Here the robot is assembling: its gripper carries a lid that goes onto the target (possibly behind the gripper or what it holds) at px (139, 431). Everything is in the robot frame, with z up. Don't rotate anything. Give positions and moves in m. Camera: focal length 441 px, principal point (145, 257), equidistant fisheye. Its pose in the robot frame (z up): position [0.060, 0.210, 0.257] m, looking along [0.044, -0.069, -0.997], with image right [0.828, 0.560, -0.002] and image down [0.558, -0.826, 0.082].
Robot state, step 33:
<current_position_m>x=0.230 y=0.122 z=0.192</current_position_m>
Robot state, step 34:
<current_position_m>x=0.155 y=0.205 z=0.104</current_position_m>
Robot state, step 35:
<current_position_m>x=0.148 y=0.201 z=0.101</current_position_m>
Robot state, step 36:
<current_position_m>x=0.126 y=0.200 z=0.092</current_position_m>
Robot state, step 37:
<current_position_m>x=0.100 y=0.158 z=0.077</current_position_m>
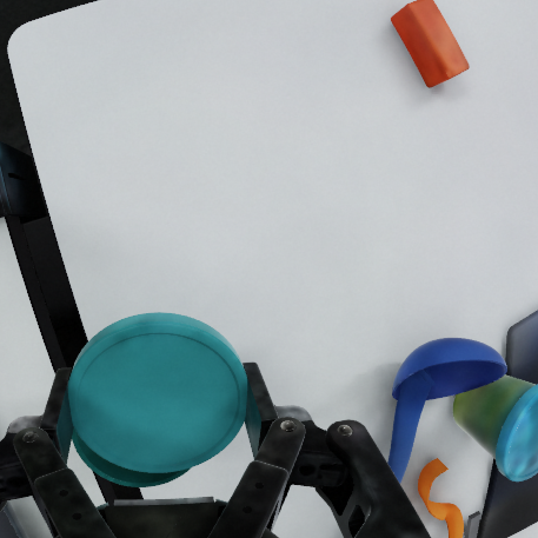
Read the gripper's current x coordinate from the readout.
0.100
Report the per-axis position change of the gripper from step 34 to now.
x=-0.055 y=-0.047 z=-0.027
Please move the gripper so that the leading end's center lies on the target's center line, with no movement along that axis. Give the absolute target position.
x=0.109 y=0.130 z=0.077
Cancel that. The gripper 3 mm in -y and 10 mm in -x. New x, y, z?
x=0.090 y=0.155 z=0.077
